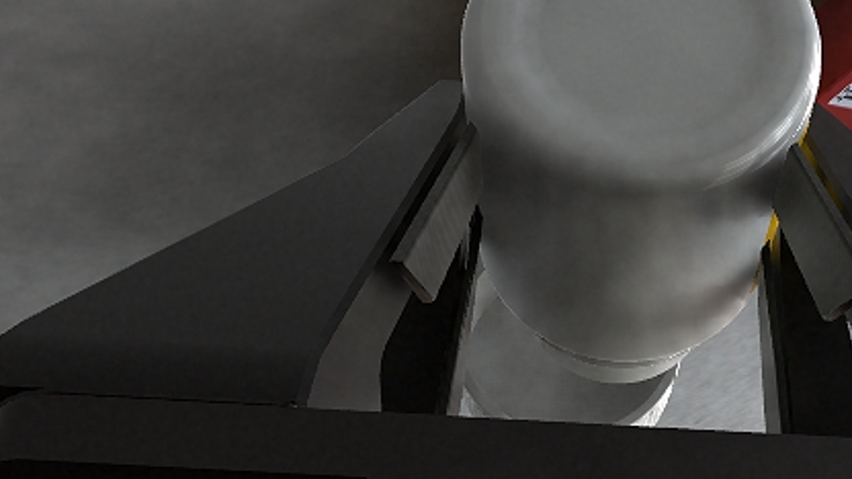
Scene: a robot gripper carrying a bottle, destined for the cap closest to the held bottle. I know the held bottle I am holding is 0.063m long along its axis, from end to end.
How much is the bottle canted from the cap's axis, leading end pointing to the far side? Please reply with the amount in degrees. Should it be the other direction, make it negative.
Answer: -1

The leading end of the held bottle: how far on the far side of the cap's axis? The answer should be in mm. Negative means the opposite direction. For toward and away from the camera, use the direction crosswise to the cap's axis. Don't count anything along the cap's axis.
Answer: 2.5

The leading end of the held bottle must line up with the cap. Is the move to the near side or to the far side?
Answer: near side

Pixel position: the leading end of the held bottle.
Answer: (616, 297)

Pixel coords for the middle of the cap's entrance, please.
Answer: (567, 329)

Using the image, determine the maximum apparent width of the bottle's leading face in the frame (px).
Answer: 182

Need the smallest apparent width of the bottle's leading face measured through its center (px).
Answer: 165

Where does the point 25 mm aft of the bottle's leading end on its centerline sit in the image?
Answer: (625, 209)

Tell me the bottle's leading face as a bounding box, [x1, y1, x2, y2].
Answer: [525, 217, 707, 383]

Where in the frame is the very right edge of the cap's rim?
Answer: (675, 337)

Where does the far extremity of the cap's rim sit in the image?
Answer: (575, 233)

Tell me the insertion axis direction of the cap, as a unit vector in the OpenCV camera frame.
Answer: [-0.05, 0.53, 0.85]

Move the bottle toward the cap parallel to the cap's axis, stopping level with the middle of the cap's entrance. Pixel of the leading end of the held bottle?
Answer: (614, 316)

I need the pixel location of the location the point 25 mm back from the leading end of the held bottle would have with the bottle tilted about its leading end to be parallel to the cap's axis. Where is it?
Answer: (626, 212)

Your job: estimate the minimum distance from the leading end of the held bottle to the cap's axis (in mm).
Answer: 6.9
